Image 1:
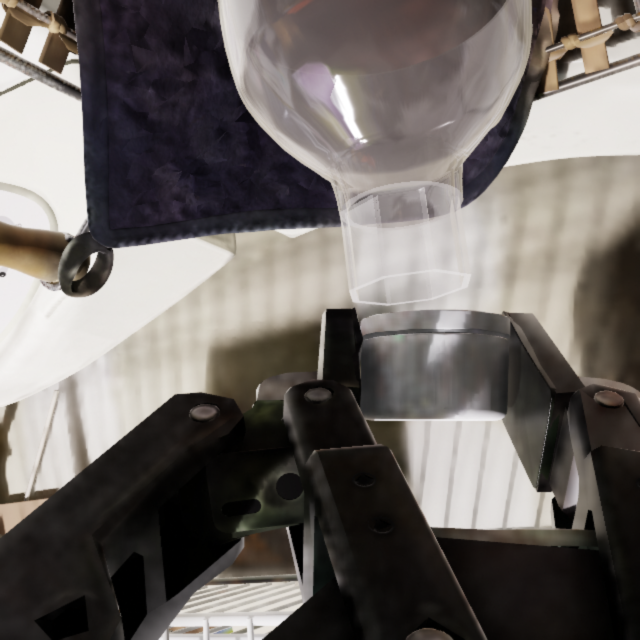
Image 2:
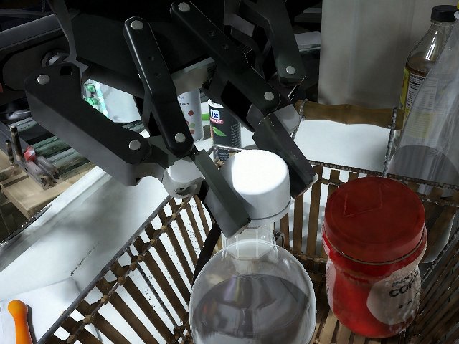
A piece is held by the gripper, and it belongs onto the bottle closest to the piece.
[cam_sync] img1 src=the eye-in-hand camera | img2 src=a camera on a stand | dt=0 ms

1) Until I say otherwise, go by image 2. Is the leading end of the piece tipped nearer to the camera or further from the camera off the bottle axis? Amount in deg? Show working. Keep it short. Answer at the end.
If it were straight, the piece would be seen about 53° from end-on
It's seen about 46° from end-on
Its back end leans 53 - 46 = 7° nearer to the camera, so its leading end points further from the camera
=> 7° further
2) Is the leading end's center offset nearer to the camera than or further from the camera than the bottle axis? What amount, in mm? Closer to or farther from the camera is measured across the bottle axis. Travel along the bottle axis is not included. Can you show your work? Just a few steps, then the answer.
Image 2: leading end at [257, 201], bottle at [247, 214]
Image 1: leading end at [433, 320], bottle at [410, 289]
Let g be the gap along the axis, d the offset away from image 2's camera, and s the offset to the right in image 2
s ≈ 4.9 mm
In image 2 it looks 5.8 mm out along the axis: 0.79 g + 0.62 d - 0.01 s = 5.8
In image 1 it looks 7.2 mm out along the axis: 0.97 g - 0.18 d + 0.18 s = 7.2
Solving: g = 6.7 mm, d = 0.9 mm
=> 0.9 mm further
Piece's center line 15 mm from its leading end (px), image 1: [435, 392]
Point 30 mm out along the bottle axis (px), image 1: [429, 433]
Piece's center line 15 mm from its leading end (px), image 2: [255, 177]
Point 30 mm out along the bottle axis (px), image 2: [244, 160]
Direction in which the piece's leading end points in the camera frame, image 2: [0.09, 0.76, 0.64]
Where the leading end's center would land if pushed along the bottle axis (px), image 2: [257, 212]
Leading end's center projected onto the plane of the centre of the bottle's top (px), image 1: [429, 290]
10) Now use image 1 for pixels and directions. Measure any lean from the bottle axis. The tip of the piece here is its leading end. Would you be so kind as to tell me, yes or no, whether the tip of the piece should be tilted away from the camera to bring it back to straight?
Yes
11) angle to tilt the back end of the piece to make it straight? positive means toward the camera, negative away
+4°
